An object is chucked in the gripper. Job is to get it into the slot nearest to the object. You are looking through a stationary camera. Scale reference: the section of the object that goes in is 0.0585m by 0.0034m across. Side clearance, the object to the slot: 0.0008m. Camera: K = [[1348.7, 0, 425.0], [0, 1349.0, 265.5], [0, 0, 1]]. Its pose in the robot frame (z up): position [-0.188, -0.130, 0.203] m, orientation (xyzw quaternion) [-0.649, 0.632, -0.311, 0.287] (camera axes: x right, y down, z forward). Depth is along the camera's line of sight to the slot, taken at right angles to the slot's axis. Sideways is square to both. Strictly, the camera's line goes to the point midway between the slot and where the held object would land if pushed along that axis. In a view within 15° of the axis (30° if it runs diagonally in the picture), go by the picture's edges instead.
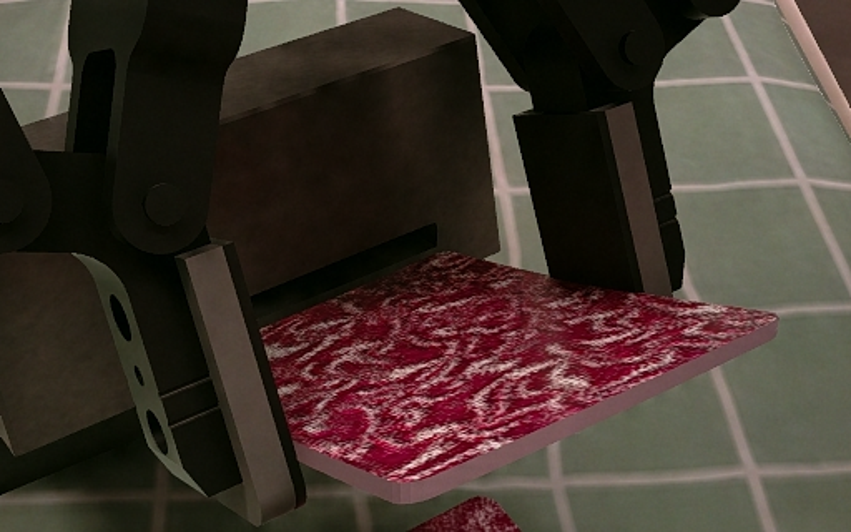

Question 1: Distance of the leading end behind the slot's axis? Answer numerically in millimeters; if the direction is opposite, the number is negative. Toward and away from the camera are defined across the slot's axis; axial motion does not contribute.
2.4
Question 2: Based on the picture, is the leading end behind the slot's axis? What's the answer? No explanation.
Yes
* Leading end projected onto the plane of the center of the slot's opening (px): [297, 307]
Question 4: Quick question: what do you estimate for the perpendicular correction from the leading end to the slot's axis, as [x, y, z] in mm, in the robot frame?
[0.8, 0.3, 3.1]
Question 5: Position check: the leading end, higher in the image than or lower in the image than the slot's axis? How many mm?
2.1 mm lower
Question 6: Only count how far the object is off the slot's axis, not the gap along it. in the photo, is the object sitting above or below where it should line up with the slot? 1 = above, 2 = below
2
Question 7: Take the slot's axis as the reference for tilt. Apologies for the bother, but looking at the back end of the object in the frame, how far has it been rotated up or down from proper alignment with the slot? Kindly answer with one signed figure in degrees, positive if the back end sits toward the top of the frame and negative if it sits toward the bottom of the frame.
+9°
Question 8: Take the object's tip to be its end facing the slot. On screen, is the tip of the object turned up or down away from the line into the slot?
down
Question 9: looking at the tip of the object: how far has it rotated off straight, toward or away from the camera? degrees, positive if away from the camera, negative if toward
+12°
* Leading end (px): [307, 314]
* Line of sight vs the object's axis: 25 degrees
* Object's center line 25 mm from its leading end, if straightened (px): [380, 370]
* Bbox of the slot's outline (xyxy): [140, 224, 436, 363]
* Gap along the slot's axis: 3.6 mm
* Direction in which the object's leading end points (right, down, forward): [-0.49, -0.09, 0.87]
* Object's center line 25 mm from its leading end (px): [372, 334]
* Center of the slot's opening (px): [296, 291]
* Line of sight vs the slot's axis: 35 degrees
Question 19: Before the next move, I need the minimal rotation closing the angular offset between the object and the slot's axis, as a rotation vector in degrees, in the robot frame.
[8, -12, 0]
